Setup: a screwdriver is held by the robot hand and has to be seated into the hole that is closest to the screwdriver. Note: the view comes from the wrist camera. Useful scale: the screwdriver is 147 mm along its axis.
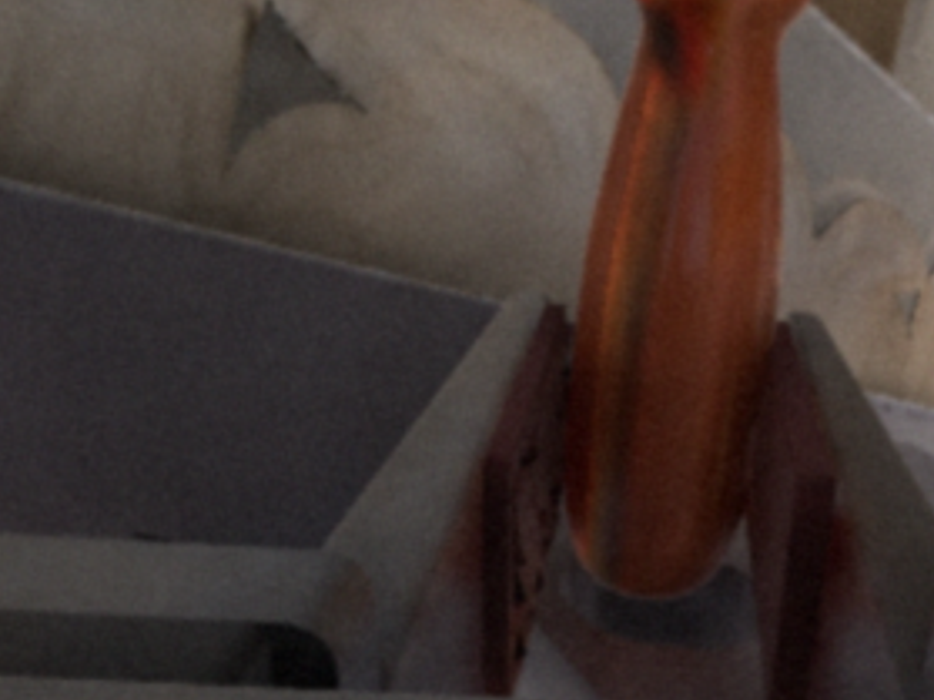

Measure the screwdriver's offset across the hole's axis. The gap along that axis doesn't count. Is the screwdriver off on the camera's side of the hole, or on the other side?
the other side
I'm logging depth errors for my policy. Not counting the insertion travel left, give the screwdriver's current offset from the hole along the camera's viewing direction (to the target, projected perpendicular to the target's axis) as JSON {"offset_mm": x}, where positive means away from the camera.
{"offset_mm": 2}
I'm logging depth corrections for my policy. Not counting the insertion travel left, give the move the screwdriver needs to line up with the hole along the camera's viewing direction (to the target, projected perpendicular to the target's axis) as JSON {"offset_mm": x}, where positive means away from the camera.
{"offset_mm": -2}
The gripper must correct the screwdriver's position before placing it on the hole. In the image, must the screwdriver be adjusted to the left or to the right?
To the right
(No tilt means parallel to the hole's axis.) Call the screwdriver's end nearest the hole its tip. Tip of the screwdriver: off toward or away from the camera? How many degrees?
Away, 2°
